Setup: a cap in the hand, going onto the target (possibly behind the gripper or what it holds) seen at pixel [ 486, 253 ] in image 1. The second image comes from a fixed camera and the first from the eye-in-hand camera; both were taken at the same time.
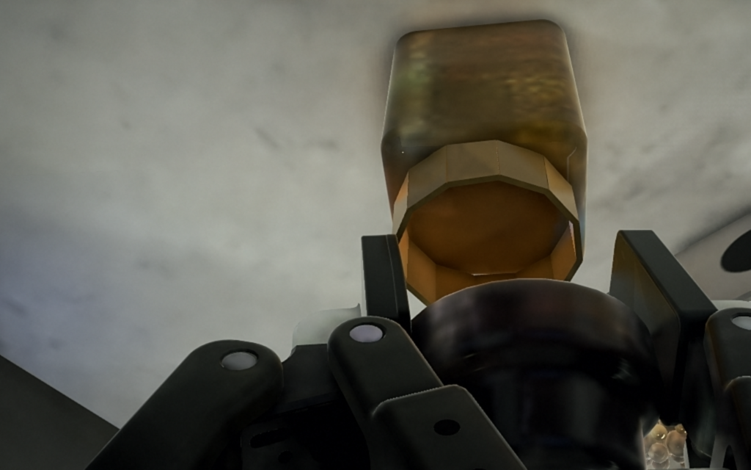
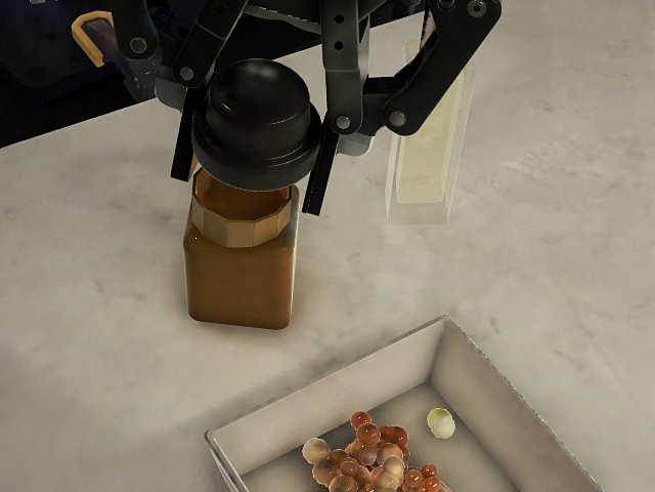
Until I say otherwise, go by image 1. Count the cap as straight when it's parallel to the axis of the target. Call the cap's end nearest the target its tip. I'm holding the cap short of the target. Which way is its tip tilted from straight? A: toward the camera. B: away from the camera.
A
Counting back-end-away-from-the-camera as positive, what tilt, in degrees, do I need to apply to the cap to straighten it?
-7 degrees
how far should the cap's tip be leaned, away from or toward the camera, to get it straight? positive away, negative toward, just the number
+7°
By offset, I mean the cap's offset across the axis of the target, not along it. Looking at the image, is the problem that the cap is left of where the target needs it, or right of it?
It's right of it.
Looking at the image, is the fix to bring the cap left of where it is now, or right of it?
The fix is to bring it left.
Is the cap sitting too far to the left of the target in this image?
No
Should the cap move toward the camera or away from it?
toward
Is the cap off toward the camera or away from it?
away
